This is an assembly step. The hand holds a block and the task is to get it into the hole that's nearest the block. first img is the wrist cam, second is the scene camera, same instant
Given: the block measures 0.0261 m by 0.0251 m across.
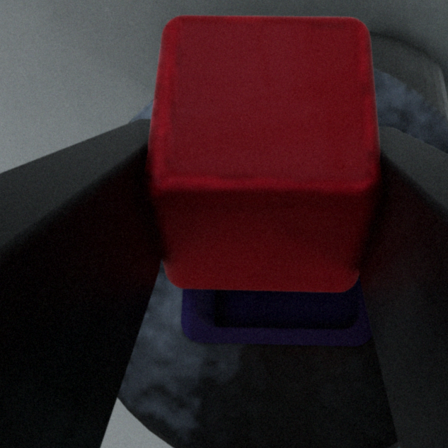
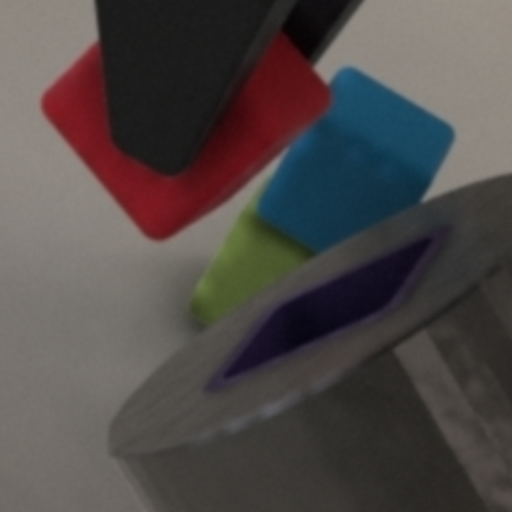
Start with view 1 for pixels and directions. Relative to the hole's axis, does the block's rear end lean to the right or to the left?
right

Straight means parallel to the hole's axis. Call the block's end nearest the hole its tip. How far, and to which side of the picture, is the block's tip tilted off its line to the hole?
8° to the left

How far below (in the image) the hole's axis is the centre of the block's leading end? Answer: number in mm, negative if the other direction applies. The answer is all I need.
-0.3

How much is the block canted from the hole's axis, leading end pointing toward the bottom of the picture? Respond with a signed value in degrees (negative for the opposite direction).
14

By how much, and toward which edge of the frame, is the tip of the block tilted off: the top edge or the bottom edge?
14° toward the bottom edge

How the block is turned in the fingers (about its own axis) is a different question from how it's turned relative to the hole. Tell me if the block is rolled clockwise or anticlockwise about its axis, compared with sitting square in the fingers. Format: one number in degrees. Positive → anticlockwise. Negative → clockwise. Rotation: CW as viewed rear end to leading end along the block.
1
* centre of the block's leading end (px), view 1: (262, 209)
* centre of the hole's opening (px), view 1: (277, 243)
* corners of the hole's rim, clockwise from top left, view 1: (203, 166), (356, 164), (359, 329), (195, 326)
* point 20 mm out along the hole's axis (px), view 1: (262, 214)
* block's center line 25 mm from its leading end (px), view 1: (264, 100)
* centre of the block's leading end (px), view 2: (249, 174)
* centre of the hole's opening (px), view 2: (329, 307)
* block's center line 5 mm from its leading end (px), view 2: (226, 146)
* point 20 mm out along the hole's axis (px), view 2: (256, 184)
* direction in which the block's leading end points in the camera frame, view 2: [0.64, 0.76, -0.10]
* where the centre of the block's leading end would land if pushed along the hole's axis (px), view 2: (328, 307)
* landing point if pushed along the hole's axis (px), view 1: (278, 242)
